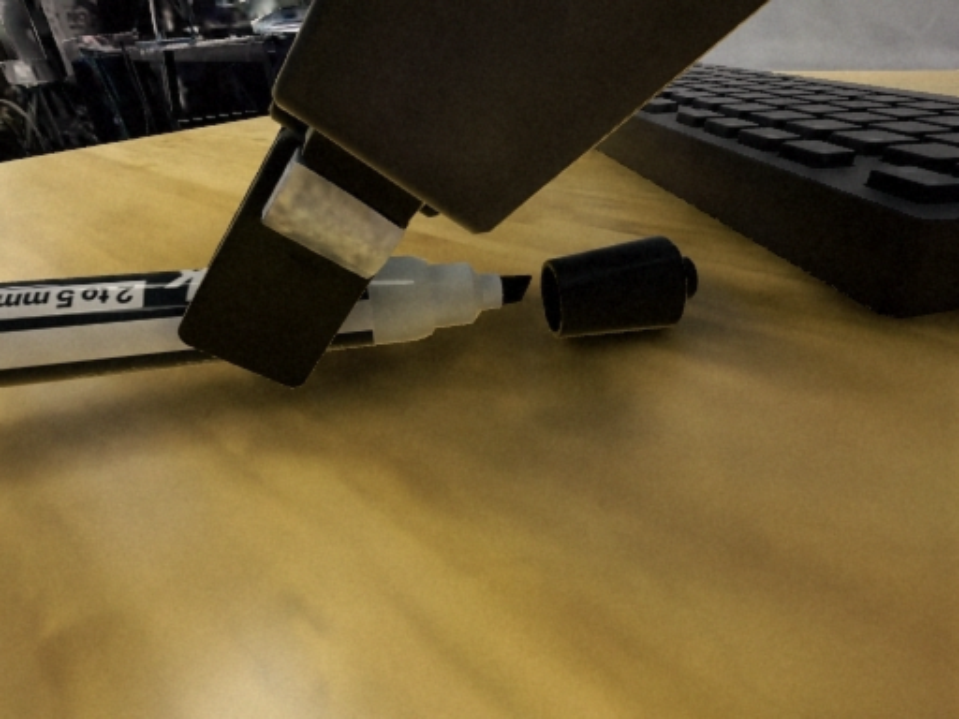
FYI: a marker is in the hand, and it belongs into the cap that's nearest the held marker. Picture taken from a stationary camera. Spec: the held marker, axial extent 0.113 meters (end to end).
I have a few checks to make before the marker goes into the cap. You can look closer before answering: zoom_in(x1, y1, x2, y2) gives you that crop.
zoom_in(390, 170, 600, 380)
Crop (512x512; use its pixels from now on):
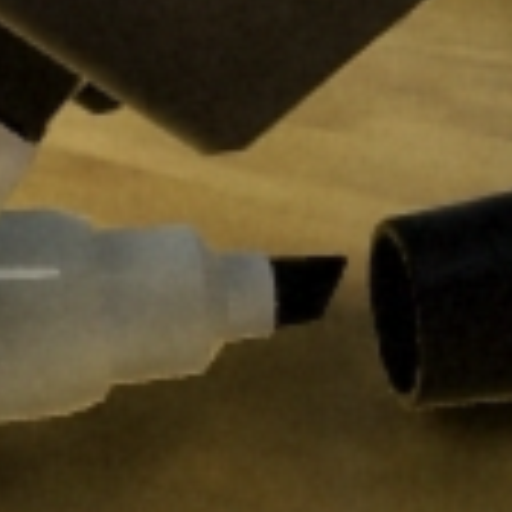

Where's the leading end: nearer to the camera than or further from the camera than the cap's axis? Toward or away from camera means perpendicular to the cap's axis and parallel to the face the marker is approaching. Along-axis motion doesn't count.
further

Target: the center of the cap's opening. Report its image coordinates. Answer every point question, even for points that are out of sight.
[394, 315]

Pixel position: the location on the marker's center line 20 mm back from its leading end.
[103, 296]

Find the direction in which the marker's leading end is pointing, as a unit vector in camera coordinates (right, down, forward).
[0.98, -0.11, 0.17]

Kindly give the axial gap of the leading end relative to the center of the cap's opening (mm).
2.8 mm

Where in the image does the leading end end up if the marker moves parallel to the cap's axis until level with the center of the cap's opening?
[379, 269]
